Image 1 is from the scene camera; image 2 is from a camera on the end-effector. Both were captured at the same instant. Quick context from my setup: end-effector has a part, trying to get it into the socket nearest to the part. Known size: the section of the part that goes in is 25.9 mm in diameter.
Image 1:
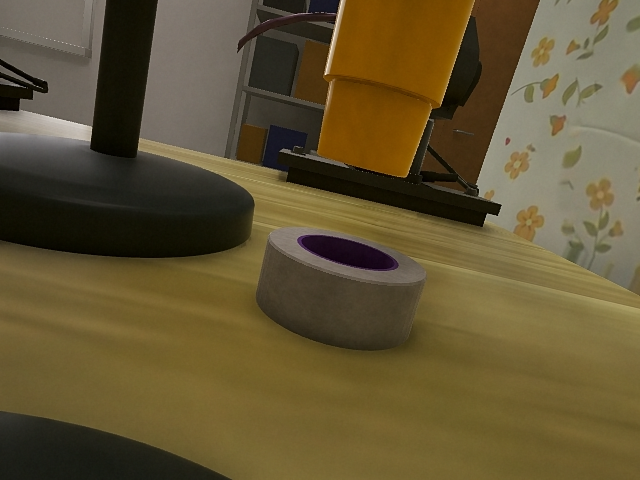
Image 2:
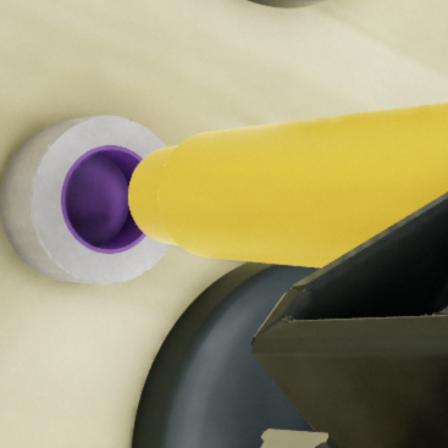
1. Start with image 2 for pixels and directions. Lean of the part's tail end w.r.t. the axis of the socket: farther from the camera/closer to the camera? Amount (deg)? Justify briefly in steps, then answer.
If it were straight, the part would be seen about 33° from end-on
It's seen about 32° from end-on
Its tail end leans 33 - 32 = 1° closer to the camera, so its leading end points farther from the camera
Answer: closer, 1 degree

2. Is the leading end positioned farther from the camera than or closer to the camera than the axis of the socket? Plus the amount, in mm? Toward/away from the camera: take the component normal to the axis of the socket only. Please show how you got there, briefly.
Image 2: leading end at (170, 195), socket at (111, 199)
Image 1: leading end at (361, 166), socket at (347, 251)
Let g be the gap along the axis, d the offset away from image 2's camera, and s the offset downward in image 2
s ≈ -0.6 mm
In image 2 it looks 14.2 mm out along the axis: 0.5 g + 0.87 d = 14.2
In image 1 it looks 22.5 mm out along the axis: 0.97 g - 0.1 d + 0.22 s = 22.5
Solving: g = 23.6 mm, d = 2.7 mm
Answer: farther, 2.7 mm

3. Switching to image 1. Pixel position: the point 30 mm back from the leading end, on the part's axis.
(393, 46)

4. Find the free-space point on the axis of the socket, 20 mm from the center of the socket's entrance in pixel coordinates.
(366, 181)

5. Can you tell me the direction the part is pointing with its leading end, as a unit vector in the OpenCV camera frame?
[-0.24, 0.94, 0.22]

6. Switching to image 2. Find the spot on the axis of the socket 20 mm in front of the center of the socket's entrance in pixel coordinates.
(152, 198)

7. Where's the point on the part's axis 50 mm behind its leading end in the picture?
(294, 193)

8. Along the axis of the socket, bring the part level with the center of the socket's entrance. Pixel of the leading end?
(120, 196)

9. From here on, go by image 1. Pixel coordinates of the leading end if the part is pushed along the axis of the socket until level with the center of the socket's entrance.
(339, 250)

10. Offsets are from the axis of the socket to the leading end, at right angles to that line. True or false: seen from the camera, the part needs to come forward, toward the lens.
False
